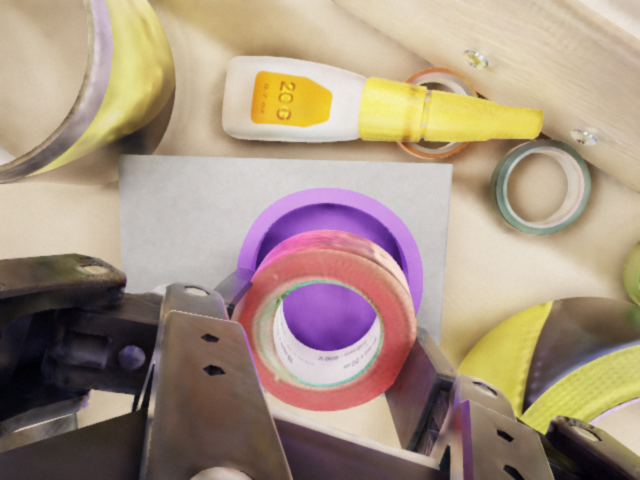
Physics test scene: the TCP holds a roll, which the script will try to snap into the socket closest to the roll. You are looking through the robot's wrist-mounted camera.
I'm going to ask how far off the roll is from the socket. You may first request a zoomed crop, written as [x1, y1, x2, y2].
[170, 60, 550, 440]
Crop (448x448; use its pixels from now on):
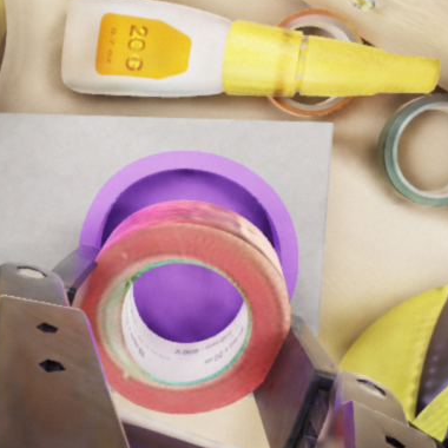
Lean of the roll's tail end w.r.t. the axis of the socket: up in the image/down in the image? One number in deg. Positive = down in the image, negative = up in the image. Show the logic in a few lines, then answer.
Leading end at x=186, y=292
10 mm back along its center line: x=184, y=310
If it were straight, that would be at x=186, y=303
The difference has a component of 7.3 px down in the image
At about 3.87 px/mm, that's 7.3 / 3.87 = 1.9 mm
Its tail end leans asin(1.9 / 10) = 11° that way, so its leading end points up in the image
So: 11
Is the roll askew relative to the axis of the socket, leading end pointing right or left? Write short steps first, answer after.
Leading end at x=186, y=292
10 mm back along its center line: x=184, y=310
If it were straight, that would be at x=186, y=303
The difference has a component of 2.7 px left
At about 4.02 px/mm, that's 2.7 / 4.02 = 0.7 mm
Its tail end leans asin(0.7 / 10) = 4° that way, so its leading end points right
So: Right
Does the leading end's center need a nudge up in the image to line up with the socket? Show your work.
Leading end at x=186, y=292, socket at x=184, y=266
Gap along the axis ≈ 10.7 mm
Pushed straight in, it lands at x=186, y=281
Its miss has a component of 14.2 px down in the image
Scale that way ≈ 3.37 px/mm
Offset = 14.2 / 3.37 = 4.2 mm
So: Yes
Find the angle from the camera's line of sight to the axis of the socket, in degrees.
14°
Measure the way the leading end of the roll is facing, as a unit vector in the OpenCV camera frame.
[0.08, -0.32, 0.94]
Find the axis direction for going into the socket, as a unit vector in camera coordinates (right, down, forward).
[0.02, -0.14, 0.99]
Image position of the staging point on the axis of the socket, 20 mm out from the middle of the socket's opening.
x=184, y=286
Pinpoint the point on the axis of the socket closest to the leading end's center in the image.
x=184, y=276
